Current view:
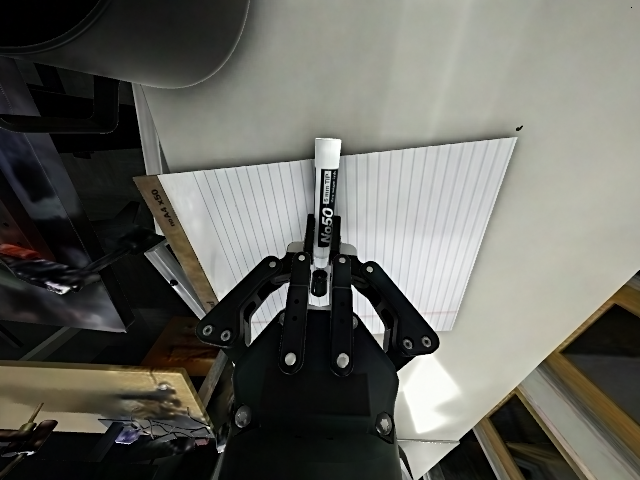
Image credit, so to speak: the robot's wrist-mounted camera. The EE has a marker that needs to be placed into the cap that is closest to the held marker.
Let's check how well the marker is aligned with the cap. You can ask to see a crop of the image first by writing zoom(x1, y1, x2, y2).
zoom(260, 200, 360, 300)
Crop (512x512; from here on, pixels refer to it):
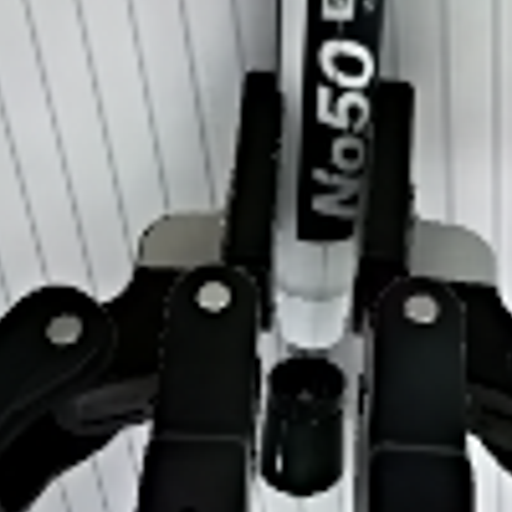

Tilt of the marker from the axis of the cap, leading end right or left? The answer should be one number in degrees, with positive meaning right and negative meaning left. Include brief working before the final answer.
Leading end at (311, 328)
50 mm back along its center line: (326, 80)
If it were straight, that would be at (328, 77)
The difference has a component of 1.7 px left
At about 6.2 px/mm, that's 1.7 / 6.2 = 0.3 mm
Its tail end leans asin(0.3 / 50) = 0° that way
So: 0

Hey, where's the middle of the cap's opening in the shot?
(306, 378)

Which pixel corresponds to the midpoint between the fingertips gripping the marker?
(323, 114)

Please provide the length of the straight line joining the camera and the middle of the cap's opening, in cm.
19.2 cm

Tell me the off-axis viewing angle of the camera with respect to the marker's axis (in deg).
52

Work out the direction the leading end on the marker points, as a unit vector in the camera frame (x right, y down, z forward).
[-0.05, 0.86, 0.51]

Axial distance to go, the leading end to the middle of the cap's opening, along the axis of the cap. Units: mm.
13.3 mm

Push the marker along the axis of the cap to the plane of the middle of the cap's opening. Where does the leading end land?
(307, 384)
